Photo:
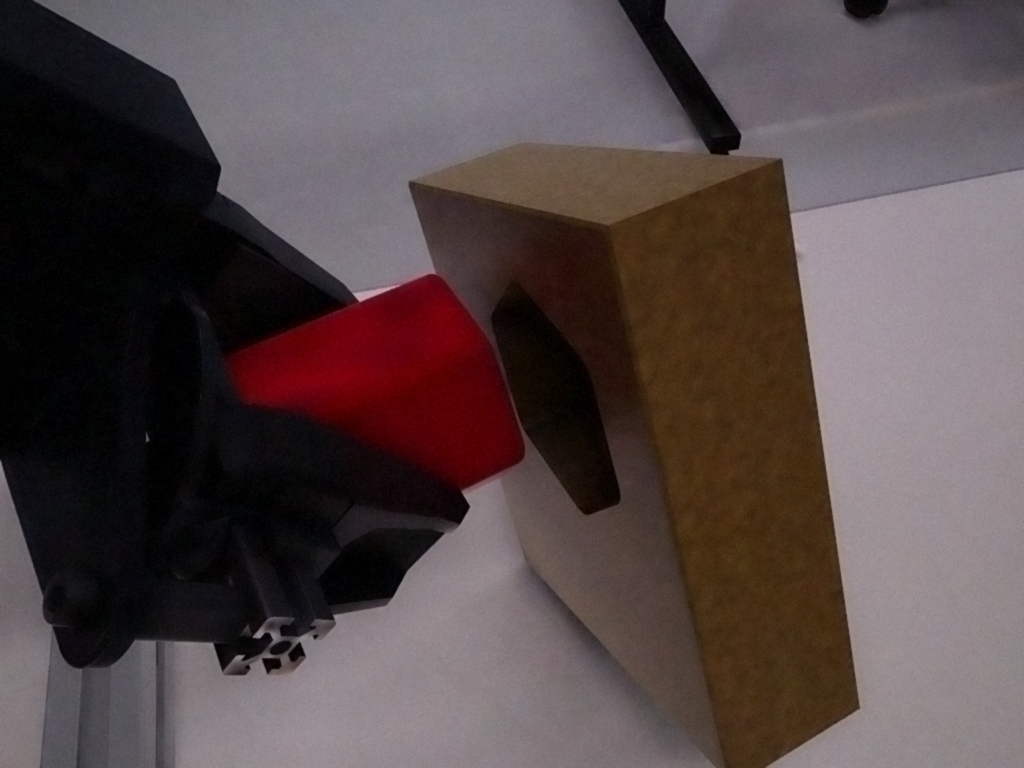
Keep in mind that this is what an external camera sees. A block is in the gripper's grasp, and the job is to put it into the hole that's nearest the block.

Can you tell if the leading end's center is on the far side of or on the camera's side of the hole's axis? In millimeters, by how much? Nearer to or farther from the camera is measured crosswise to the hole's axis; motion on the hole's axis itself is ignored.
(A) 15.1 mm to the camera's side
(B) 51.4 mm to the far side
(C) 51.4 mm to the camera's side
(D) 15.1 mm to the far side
D
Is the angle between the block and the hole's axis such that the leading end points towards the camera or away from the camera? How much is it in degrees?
towards, 1°
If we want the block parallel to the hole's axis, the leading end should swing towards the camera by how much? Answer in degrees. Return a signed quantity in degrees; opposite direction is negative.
-1
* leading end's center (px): (476, 374)
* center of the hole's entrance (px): (550, 402)
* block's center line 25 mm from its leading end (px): (355, 427)
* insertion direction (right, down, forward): [0.88, -0.38, 0.28]
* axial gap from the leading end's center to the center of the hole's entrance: 6.5 mm
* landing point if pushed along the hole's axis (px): (506, 361)
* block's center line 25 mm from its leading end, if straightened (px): (354, 425)
